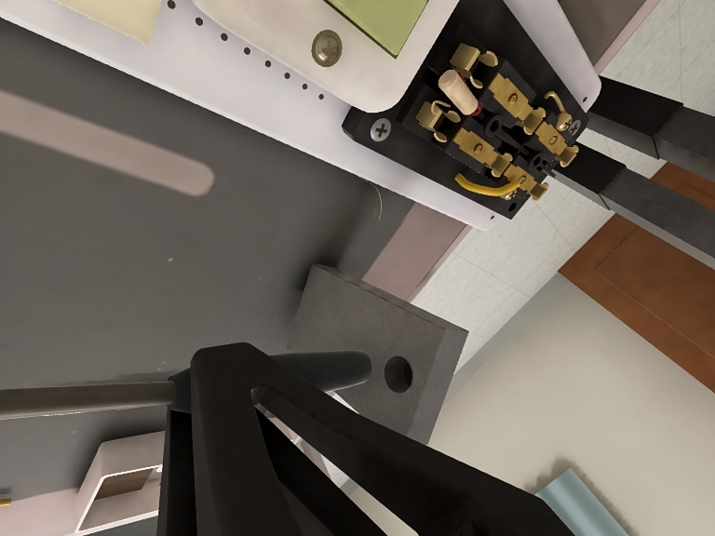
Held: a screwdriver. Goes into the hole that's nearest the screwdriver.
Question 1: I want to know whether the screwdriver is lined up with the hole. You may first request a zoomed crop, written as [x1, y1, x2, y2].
[300, 270, 490, 460]
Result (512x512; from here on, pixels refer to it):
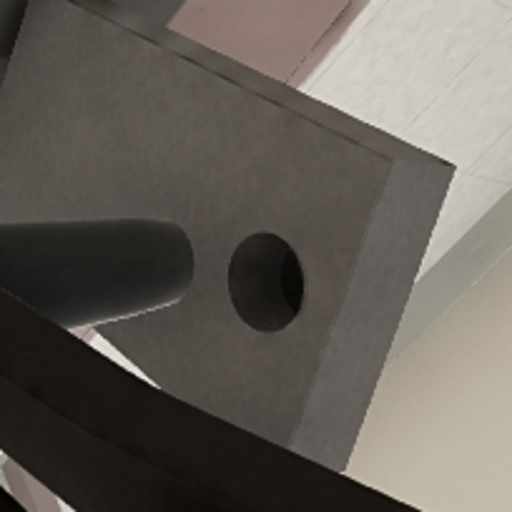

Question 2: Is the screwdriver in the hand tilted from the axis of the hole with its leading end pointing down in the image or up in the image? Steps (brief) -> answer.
Leading end at (171, 260)
20 mm back along its center line: (57, 273)
If it were straight, that would be at (50, 263)
The difference has a component of 10.1 px down in the image
At about 9.09 px/mm, that's 10.1 / 9.09 = 1.1 mm
Its rear end leans asin(1.1 / 20) = 3° that way, so its leading end points up in the image
Answer: Up

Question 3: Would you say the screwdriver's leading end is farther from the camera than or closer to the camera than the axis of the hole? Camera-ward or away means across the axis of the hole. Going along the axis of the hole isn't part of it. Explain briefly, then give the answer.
Leading end at (171, 260), hole at (264, 281)
Gap along the axis ≈ 20.8 mm
Pushed straight in, it lands at (273, 257)
Its miss has a component of 10.4 px closer to the camera
Scale that way ≈ 5.48 px/mm
Offset = 10.4 / 5.48 = 1.9 mm
Answer: Closer

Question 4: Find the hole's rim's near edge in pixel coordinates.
(303, 280)

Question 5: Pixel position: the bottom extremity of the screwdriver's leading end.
(175, 299)

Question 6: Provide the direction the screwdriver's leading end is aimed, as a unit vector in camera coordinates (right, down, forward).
[0.66, 0.12, 0.74]

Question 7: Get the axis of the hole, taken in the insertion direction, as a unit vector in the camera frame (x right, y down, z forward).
[0.71, 0.16, 0.69]

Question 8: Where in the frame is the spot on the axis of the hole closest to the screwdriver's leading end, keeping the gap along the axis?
(162, 287)
